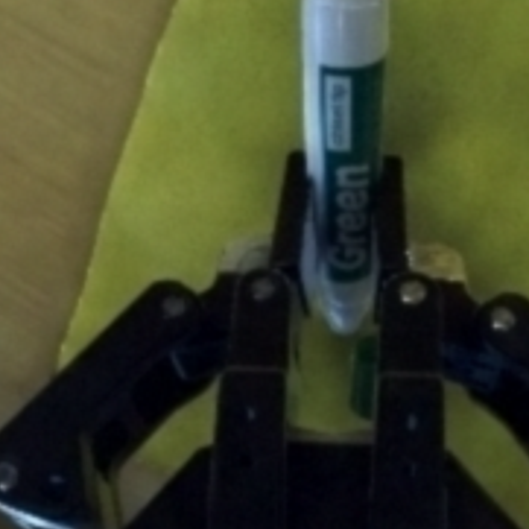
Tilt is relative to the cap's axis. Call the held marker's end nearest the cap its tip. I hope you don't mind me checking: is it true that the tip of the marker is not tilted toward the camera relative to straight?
Yes
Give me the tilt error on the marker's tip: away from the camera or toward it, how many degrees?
Away from the camera, 12.9°
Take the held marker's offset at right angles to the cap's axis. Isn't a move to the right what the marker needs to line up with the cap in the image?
Yes
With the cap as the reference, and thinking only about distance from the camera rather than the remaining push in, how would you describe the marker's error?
Closer to the camera than the target
